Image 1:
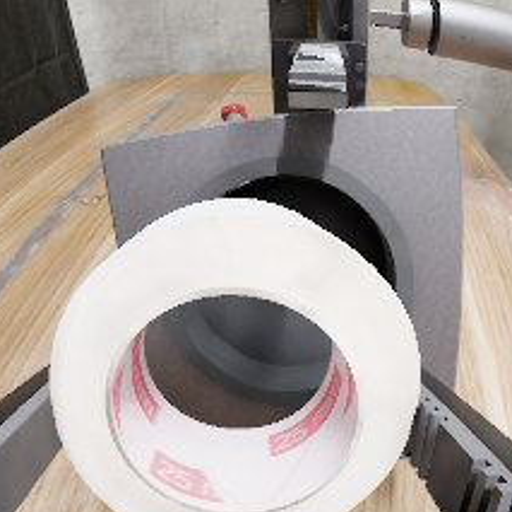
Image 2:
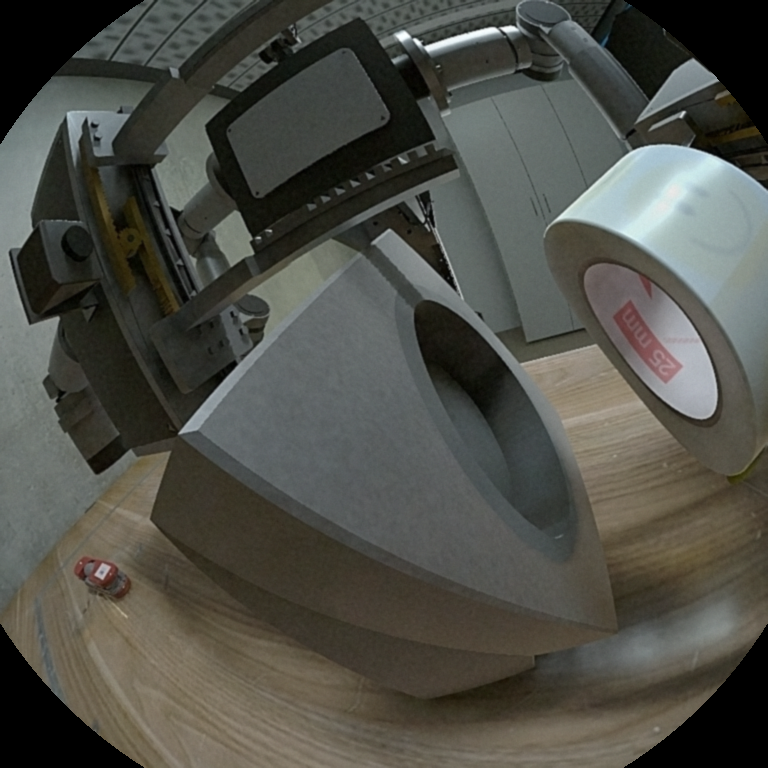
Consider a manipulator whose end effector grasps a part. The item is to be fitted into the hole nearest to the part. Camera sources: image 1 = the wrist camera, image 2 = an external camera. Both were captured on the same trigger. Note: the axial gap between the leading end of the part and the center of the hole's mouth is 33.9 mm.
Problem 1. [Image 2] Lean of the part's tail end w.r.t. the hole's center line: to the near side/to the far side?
far side
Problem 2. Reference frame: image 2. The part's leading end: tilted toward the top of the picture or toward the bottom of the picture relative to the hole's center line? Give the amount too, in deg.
6° down
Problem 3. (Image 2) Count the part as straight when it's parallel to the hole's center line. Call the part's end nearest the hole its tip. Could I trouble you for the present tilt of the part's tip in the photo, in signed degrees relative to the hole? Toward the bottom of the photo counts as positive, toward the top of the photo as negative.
+6°
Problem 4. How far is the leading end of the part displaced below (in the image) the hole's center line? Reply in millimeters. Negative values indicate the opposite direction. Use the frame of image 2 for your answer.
8.3
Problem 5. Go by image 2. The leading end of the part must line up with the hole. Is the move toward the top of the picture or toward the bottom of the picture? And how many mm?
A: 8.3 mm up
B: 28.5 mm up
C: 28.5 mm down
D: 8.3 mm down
A
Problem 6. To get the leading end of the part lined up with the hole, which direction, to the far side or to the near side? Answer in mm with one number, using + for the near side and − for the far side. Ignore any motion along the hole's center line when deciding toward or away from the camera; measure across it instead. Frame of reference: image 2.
-5.1
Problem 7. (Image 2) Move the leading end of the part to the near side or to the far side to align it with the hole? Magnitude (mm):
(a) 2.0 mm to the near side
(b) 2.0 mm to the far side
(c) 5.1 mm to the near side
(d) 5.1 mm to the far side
d
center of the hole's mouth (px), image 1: (282, 290)
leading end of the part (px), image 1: (231, 347)
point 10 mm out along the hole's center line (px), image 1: (280, 301)
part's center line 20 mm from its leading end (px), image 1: (230, 390)
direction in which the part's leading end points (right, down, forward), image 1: [0.03, -0.40, 0.92]
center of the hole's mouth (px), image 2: (507, 407)
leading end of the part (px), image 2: (642, 358)
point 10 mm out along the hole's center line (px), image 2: (540, 386)
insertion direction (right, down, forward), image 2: [-0.67, 0.55, 0.51]
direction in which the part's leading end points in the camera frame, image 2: [-0.69, 0.63, 0.36]
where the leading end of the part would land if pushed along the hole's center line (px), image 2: (519, 440)
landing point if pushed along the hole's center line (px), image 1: (252, 302)
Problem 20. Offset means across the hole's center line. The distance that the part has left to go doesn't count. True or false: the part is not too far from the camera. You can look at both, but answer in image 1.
False
